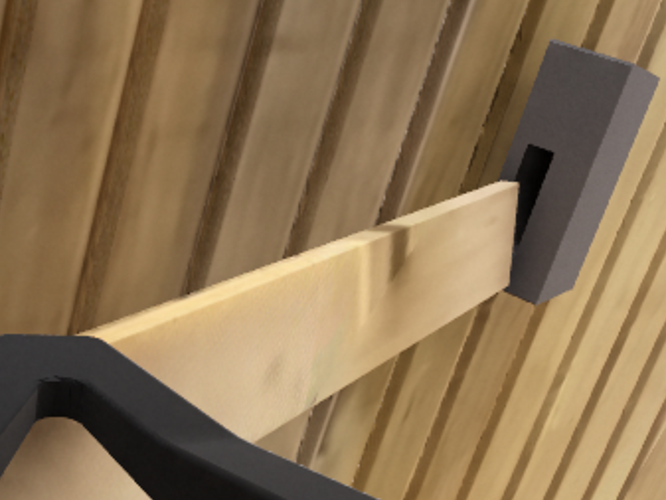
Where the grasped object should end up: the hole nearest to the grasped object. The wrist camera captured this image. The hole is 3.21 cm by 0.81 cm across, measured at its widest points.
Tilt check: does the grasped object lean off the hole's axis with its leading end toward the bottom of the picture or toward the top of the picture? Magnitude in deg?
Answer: up, 6.8°
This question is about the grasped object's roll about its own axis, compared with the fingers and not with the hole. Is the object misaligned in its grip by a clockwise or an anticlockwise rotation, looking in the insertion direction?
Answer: Anticlockwise
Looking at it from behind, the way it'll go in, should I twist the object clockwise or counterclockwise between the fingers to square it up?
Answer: clockwise
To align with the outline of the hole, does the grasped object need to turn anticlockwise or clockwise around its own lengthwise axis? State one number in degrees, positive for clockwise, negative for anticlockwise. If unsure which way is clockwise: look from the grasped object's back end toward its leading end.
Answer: 13.7
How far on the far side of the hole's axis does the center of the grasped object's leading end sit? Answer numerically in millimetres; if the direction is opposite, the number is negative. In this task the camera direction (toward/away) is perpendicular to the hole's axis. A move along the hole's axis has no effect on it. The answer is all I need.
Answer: 4.5
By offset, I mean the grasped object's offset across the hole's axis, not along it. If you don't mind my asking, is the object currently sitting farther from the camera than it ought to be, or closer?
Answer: farther
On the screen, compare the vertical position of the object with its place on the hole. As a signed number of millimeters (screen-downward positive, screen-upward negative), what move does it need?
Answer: -8.4 mm
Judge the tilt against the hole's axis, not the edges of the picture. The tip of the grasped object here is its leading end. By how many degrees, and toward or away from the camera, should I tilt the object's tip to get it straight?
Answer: 5.7 degrees, away from the camera.
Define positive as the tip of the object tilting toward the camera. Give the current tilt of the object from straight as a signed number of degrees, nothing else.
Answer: 5.7
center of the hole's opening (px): (520, 201)
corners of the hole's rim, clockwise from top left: (528, 143), (554, 152), (513, 259), (488, 248)
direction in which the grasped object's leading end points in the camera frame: [0.55, -0.27, 0.79]
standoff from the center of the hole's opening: 3.9 mm
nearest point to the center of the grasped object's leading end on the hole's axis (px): (516, 202)
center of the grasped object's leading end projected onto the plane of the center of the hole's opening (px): (509, 232)
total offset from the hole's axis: 9.5 mm
